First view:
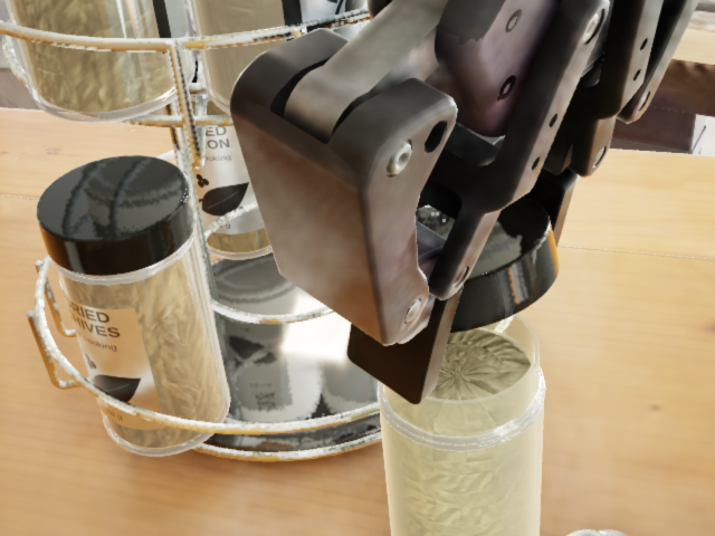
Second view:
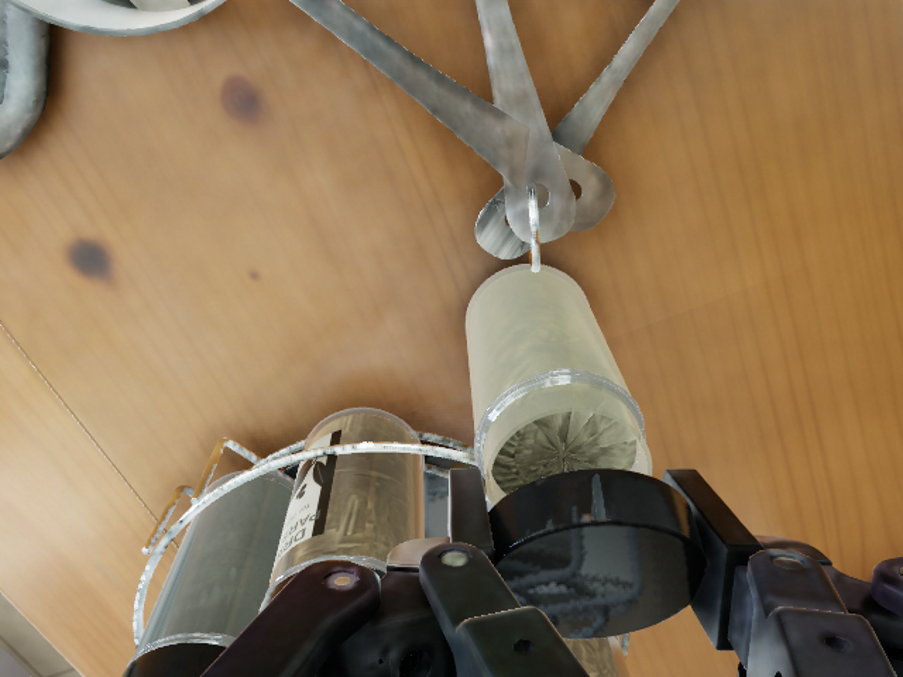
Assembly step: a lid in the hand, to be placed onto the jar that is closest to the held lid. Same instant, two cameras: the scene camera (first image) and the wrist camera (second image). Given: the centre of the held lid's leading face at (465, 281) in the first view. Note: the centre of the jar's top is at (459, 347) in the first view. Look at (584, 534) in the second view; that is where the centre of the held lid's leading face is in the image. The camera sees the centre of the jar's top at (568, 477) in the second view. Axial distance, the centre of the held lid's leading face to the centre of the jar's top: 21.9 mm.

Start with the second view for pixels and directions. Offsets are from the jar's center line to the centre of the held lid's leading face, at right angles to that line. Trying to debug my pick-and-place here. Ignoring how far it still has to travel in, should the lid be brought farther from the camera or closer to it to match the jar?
Farther

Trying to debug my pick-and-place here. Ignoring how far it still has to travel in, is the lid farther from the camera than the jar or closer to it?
Closer

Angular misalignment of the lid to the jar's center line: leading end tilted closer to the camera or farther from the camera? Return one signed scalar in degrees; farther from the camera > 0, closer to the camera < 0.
-14

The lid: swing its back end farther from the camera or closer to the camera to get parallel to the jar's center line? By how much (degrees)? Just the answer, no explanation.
Closer, 14°

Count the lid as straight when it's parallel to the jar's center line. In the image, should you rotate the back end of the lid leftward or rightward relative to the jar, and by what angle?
Rightward, 4°
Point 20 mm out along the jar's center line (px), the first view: (457, 285)
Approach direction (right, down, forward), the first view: [0.08, 0.79, 0.60]
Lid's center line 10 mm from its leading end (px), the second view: (592, 577)
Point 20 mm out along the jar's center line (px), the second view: (584, 535)
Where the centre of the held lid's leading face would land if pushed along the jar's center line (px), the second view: (567, 470)
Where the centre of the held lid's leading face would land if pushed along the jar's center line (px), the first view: (467, 349)

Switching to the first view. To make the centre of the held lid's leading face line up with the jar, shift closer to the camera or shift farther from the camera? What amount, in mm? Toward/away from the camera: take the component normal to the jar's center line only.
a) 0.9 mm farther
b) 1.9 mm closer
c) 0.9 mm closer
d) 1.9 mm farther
a

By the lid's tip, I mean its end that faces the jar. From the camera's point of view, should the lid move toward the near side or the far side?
Toward the far side.
